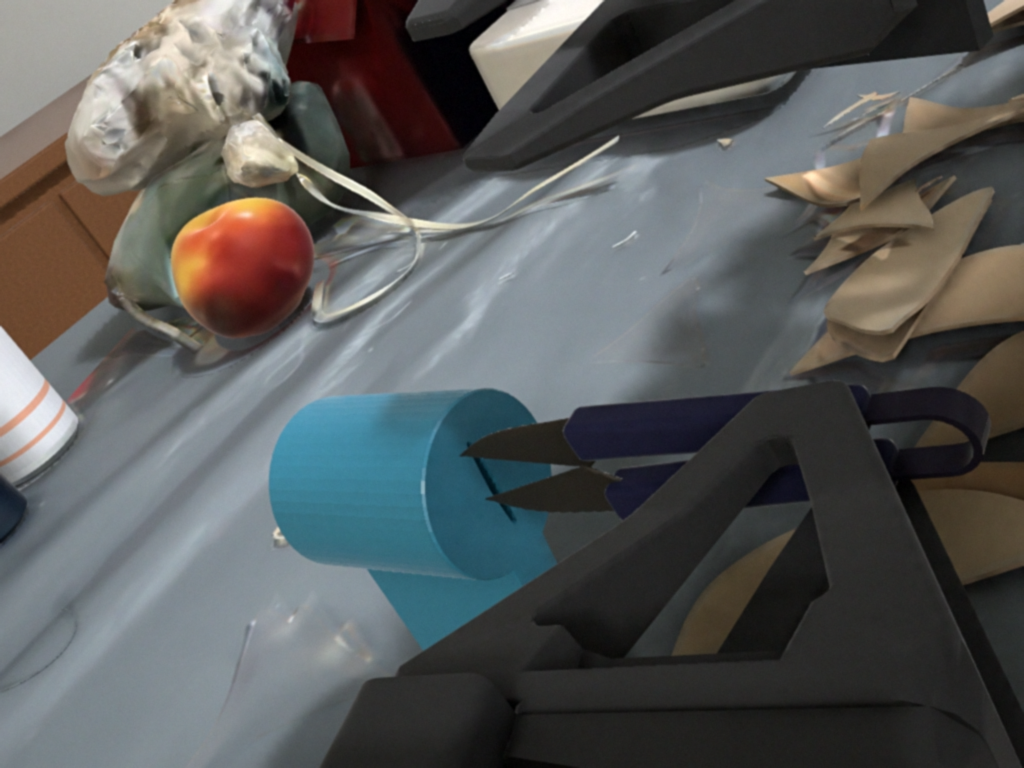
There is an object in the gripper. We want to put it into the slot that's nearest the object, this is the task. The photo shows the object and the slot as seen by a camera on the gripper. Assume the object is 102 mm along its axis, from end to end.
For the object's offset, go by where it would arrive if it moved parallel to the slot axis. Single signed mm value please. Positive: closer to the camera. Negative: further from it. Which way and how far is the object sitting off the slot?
8.7

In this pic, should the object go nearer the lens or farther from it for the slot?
Farther

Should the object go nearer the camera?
No

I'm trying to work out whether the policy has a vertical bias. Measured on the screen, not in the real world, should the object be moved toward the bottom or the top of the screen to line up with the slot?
Bottom

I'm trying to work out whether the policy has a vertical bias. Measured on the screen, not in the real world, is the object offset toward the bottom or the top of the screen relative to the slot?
Top

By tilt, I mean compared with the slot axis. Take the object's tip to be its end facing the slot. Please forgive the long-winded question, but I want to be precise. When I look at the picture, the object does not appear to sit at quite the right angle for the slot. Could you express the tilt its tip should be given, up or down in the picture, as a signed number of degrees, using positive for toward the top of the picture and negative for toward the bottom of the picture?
+4°

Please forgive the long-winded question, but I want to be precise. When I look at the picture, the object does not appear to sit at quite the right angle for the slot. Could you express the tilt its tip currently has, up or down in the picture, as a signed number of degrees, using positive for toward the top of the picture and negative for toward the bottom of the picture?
-4°

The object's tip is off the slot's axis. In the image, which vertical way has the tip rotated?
Down
